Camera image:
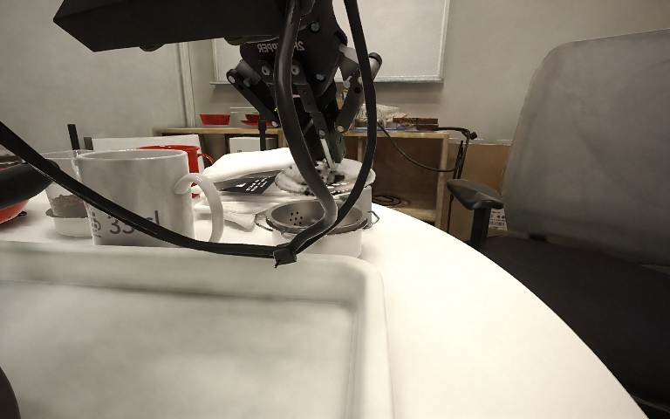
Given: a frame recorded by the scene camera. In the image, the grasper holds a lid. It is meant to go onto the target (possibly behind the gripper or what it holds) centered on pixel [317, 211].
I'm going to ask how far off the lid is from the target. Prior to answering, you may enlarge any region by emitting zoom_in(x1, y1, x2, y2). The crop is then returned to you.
zoom_in(180, 110, 370, 300)
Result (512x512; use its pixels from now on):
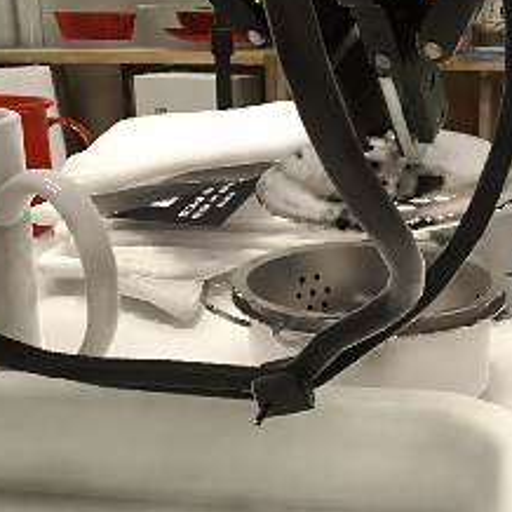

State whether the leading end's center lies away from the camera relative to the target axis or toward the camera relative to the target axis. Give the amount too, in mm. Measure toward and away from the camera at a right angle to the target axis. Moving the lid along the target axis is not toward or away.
Unclear from this view: somewhere between 1.0 mm away and 15.0 mm away. I'd look again from closer, or from another side.

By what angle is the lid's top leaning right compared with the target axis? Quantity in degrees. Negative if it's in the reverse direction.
-4

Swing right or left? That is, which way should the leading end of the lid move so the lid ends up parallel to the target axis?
left

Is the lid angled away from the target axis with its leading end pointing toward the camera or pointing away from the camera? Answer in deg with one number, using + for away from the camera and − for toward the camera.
10

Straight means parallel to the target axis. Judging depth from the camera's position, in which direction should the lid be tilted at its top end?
Away from the camera's position

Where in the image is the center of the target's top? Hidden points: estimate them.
(370, 274)

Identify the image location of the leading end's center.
(392, 180)

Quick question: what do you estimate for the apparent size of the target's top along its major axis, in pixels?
276

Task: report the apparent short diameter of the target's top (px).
80

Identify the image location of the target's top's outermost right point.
(507, 275)

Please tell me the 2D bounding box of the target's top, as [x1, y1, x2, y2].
[231, 240, 507, 320]

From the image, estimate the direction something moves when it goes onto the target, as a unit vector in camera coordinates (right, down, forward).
[-0.02, 0.96, 0.27]

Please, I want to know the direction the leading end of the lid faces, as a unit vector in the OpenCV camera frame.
[0.04, 0.90, 0.44]

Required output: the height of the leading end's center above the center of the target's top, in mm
34.4

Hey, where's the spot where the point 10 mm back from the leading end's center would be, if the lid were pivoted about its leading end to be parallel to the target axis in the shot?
(392, 152)

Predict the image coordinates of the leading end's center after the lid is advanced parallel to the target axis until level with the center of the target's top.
(391, 271)
